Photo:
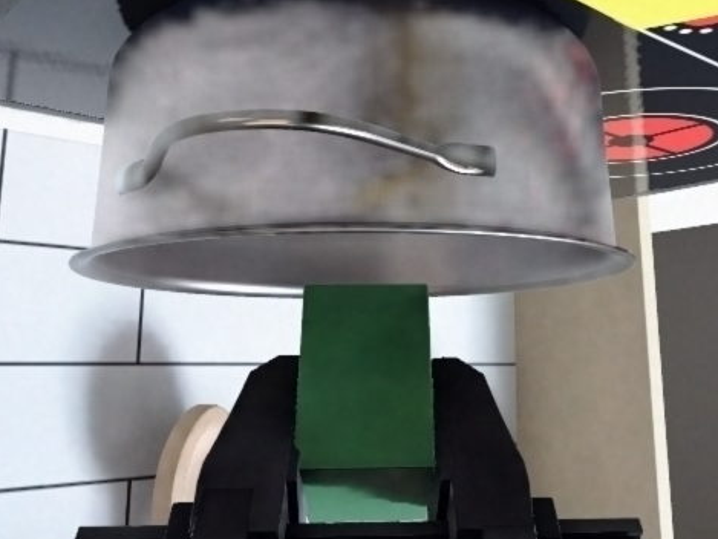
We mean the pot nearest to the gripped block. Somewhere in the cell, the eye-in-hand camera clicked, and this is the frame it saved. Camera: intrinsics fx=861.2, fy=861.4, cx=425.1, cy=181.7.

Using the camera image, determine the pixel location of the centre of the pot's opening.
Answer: (359, 275)
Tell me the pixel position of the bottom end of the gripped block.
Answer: (367, 324)
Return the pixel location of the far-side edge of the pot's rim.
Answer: (360, 298)
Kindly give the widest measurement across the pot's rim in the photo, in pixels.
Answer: 535 px
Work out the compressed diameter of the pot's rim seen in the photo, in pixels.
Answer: 64 px
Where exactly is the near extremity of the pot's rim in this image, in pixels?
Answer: (357, 234)
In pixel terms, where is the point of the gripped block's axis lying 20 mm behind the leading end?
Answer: (366, 411)
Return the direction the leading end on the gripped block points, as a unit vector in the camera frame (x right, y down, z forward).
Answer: [-0.03, -0.82, 0.57]
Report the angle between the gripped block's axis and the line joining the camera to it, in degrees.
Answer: 64°
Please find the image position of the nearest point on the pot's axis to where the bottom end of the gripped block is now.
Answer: (359, 324)
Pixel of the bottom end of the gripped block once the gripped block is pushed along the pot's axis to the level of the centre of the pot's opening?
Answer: (367, 275)
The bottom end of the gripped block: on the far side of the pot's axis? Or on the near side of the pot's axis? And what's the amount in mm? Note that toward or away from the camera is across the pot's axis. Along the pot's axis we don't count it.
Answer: Unclear from this view: somewhere between 11 mm to the near side and 2 mm to the far side. I'd look again from closer, or from another side.
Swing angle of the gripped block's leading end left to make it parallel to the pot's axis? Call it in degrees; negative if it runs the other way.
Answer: 1
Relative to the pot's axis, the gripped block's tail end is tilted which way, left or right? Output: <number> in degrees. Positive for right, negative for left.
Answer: -1
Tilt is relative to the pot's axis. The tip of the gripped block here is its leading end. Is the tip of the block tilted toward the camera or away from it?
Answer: away
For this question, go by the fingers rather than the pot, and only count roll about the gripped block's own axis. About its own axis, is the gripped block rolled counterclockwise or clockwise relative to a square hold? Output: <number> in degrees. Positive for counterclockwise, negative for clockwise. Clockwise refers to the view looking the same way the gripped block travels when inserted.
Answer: 1
